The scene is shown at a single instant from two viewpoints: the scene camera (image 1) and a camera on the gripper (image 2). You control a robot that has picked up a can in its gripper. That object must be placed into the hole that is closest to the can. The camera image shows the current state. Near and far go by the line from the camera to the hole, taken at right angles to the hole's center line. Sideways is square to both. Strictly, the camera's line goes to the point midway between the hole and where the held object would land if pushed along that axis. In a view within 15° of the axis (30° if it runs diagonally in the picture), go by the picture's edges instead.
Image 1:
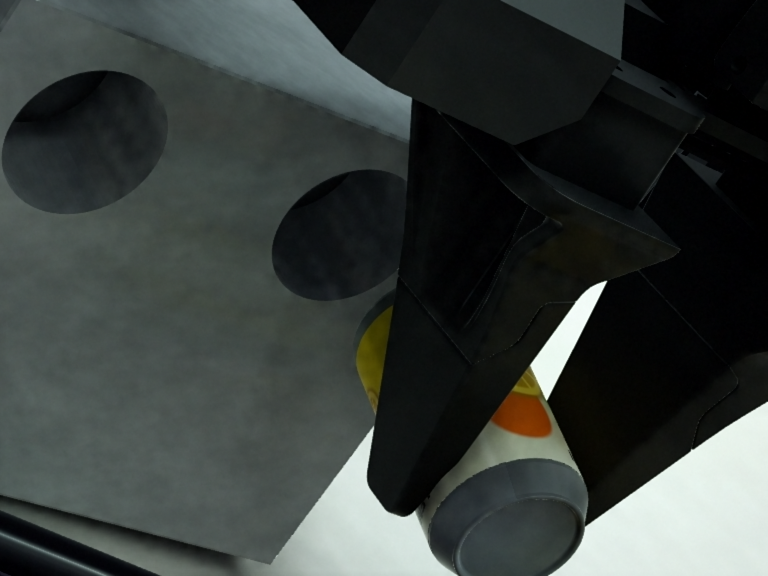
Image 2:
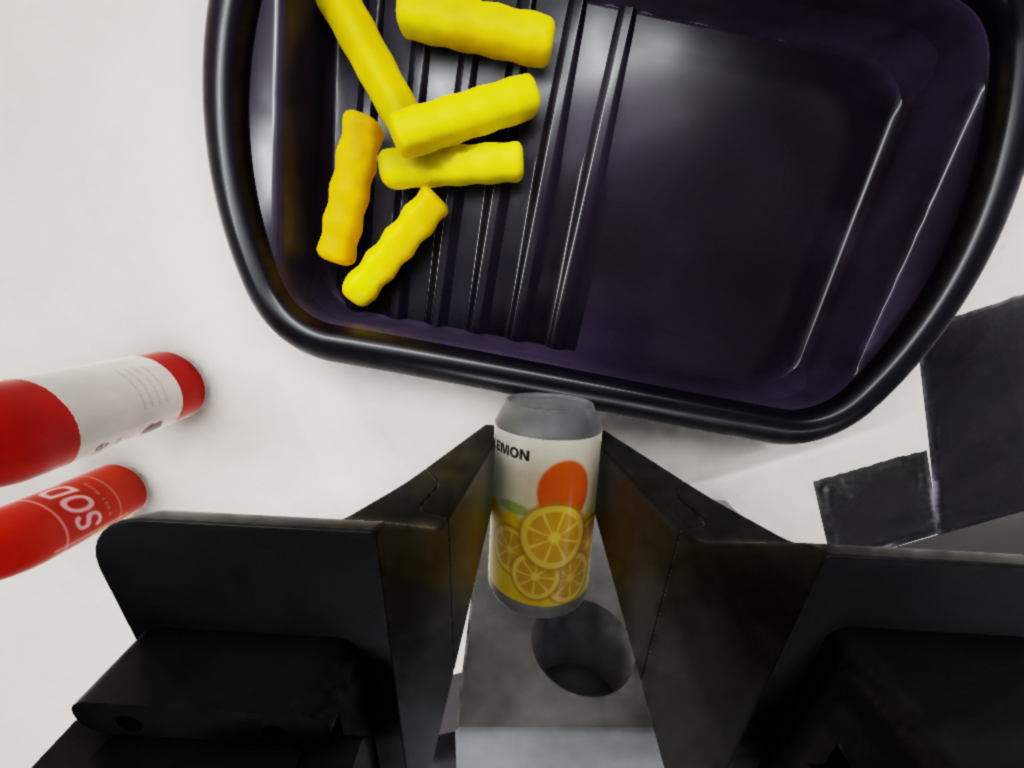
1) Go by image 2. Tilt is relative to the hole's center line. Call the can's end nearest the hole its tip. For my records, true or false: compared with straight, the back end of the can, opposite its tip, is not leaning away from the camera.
False
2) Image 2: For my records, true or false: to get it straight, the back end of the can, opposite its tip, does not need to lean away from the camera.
True
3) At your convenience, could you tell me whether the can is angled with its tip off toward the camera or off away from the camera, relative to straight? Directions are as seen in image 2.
Toward
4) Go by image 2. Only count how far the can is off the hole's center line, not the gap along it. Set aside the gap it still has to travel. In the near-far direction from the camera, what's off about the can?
It's too far from the camera.
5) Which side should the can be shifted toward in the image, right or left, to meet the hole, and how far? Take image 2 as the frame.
Right, 13.6 mm
